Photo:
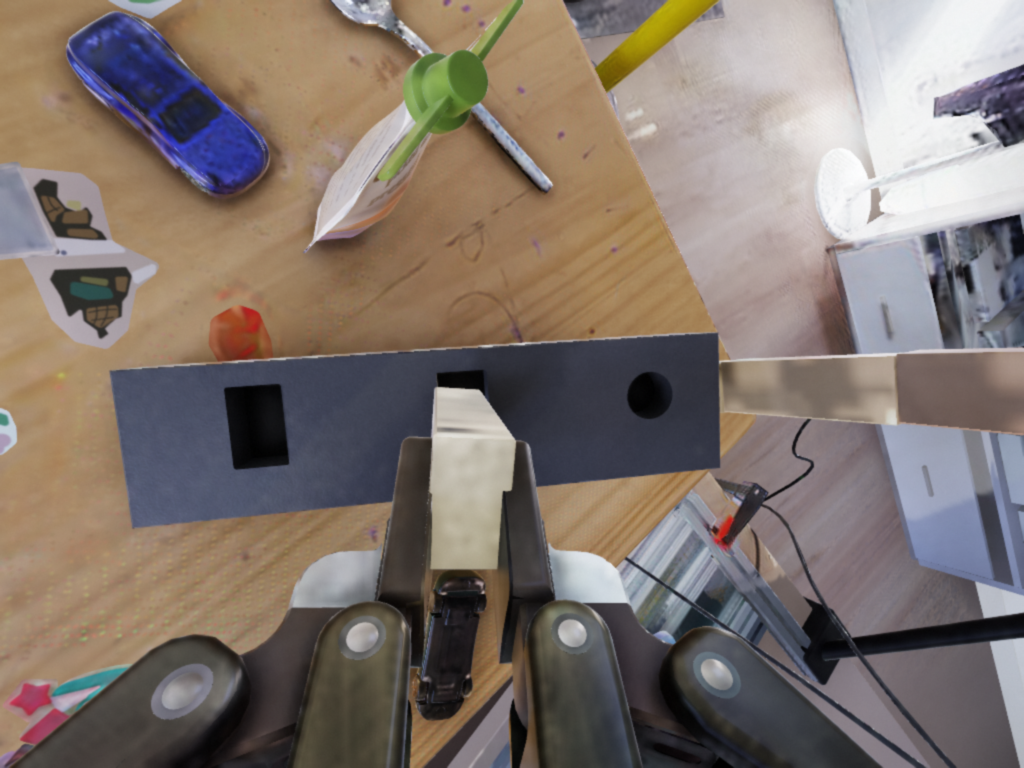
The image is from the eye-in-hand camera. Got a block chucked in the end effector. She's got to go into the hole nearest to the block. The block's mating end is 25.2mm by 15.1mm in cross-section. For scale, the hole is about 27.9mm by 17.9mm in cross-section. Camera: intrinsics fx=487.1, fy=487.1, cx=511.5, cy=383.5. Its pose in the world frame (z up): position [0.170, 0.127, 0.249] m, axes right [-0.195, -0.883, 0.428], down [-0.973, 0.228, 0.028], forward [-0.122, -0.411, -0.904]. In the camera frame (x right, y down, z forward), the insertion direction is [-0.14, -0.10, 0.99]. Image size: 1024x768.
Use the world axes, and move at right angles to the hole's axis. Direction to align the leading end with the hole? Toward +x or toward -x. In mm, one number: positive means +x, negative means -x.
2.5
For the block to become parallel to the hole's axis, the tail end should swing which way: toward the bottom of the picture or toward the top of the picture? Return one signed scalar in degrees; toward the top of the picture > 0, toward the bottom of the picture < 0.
1
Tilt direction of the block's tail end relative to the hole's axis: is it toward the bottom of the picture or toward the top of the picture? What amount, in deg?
Down, 1 deg
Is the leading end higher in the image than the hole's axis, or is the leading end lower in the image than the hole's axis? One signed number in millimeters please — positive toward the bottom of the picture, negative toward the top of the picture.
3.3
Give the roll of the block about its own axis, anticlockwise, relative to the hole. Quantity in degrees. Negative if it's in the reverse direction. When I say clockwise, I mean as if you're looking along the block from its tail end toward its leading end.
-8
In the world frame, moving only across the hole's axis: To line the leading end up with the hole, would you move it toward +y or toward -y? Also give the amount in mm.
-y, 4.0 mm
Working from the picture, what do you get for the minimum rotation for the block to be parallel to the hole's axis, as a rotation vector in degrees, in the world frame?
[0, 1, 0]
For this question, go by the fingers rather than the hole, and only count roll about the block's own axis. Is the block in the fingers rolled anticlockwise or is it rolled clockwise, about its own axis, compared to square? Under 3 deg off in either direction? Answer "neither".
neither
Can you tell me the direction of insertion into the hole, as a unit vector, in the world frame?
[0.00, -0.30, -0.95]
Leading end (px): (455, 425)
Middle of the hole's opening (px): (464, 410)
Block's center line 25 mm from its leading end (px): (458, 443)
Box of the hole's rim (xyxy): [436, 369, 491, 451]
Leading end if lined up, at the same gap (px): (465, 415)
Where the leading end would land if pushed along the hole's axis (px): (454, 419)
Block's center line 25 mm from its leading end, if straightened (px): (457, 441)
